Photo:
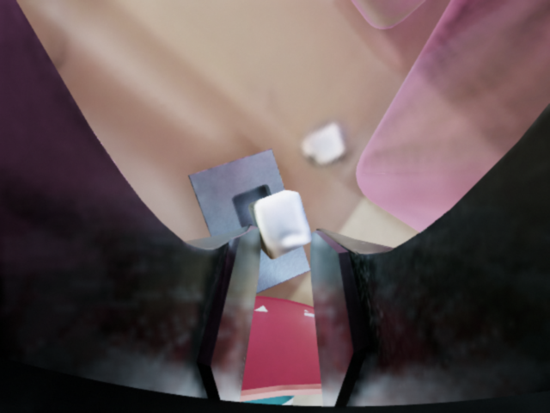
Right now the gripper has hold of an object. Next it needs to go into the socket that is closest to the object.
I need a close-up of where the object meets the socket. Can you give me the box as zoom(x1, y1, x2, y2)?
zoom(220, 150, 340, 270)
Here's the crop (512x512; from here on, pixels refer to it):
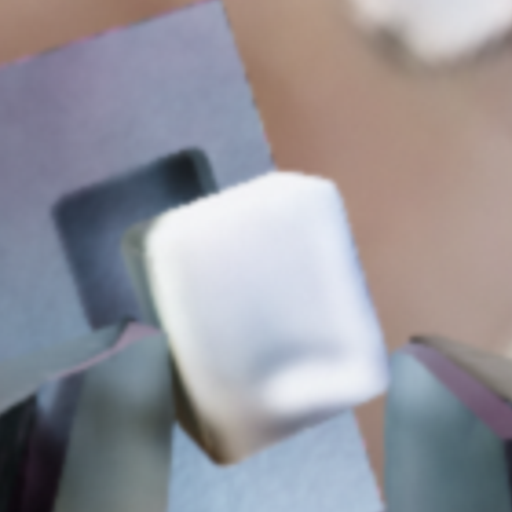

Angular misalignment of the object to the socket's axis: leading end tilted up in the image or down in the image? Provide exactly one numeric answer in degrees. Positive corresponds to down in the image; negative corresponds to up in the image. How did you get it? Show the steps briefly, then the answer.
Leading end at [235, 301]
10 mm back along its center line: [261, 314]
If it were straight, that would be at [262, 314]
The difference has a component of 0.3 px down in the image
At about 10.46 px/mm, that's 0.3 / 10.46 = 0.0 mm
Its rear end leans asin(0.0 / 10) = 0° that way
So: 0

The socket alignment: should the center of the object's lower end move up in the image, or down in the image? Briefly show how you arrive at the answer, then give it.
Leading end at [235, 301], socket at [156, 262]
Gap along the axis ≈ 24.7 mm
Pushed straight in, it lands at [183, 275]
Its miss has a component of 14.1 px down in the image
Scale that way ≈ 8.23 px/mm
Offset = 14.1 / 8.23 = 1.7 mm
So: up
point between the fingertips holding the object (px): [275, 319]
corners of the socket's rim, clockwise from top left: [44, 198], [203, 143], [262, 321], [108, 380]
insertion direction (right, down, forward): [-0.25, -0.08, 0.96]
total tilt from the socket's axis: 0 deg
